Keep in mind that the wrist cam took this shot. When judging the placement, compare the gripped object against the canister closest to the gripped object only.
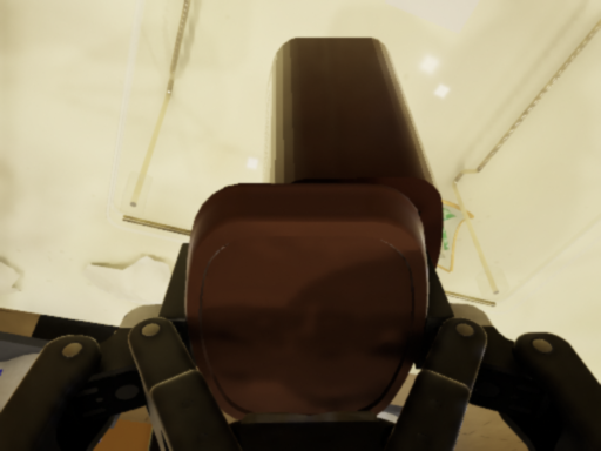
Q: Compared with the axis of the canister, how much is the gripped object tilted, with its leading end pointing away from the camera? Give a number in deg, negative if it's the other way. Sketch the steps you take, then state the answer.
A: Leading end at [305, 311]
10 mm back along its center line: [305, 337]
If it were straight, that would be at [306, 339]
The difference has a component of 1.9 px toward the camera
At about 1.78 px/mm, that's 1.9 / 1.78 = 1.1 mm
Its tail end leans asin(1.1 / 10) = 6° that way, so its leading end points away from the camera
Answer: 6
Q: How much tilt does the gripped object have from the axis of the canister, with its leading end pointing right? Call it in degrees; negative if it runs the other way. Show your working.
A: Leading end at [305, 311]
10 mm back along its center line: [305, 337]
If it were straight, that would be at [306, 339]
The difference has a component of 0.3 px left
At about 3.34 px/mm, that's 0.3 / 3.34 = 0.1 mm
Its tail end leans asin(0.1 / 10) = 1° that way, so its leading end points right
Answer: 1
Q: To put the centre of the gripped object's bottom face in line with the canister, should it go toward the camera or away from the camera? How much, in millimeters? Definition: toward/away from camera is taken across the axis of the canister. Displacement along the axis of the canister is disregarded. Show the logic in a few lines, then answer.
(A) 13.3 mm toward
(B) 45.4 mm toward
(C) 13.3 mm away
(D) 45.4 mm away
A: Leading end at [305, 311], canister at [347, 274]
Gap along the axis ≈ 23.8 mm
Pushed straight on, it lands at [302, 254]
Its miss has a component of 23.7 px toward the camera
Scale that way ≈ 1.78 px/mm
Offset = 23.7 / 1.78 = 13.3 mm
Answer: C
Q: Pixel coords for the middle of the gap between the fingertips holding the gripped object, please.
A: [303, 257]
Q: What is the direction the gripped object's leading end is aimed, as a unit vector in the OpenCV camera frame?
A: [-0.01, -0.64, 0.77]
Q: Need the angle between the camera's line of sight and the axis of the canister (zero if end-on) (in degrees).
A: 52°
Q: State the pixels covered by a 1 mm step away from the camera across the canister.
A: 1.7
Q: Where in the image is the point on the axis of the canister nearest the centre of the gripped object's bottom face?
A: [354, 330]
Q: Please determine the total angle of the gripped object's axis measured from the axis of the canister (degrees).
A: 6°
